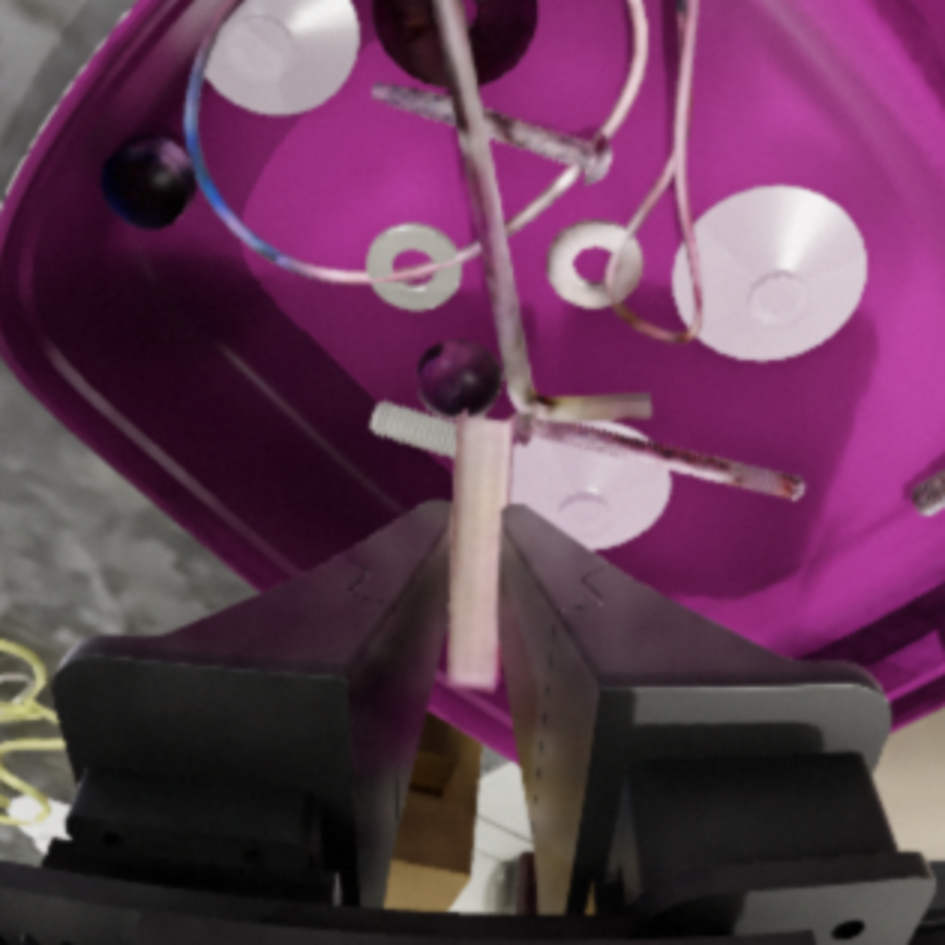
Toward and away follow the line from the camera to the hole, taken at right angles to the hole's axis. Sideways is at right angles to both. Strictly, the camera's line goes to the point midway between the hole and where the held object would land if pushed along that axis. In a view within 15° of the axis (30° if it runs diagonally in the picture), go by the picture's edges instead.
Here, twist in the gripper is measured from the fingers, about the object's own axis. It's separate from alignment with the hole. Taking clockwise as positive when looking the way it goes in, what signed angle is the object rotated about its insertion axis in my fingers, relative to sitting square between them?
14.2°
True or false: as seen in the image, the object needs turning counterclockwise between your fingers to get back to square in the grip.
True
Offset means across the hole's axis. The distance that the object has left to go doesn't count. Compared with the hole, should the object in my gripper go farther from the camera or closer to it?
It should go farther from the camera.
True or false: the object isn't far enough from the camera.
True
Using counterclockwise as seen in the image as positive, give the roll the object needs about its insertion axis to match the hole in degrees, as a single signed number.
14.4
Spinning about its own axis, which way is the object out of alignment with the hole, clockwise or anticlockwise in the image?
It's out clockwise.
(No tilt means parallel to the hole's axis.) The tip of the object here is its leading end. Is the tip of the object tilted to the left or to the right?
The tip is tilted to the right.
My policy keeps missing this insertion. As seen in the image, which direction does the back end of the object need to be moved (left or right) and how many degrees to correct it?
Right, 20.4 degrees
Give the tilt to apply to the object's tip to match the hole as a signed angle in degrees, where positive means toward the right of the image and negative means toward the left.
-20.4°
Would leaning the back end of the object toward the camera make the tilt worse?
No
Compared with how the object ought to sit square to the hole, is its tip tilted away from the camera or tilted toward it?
Toward it
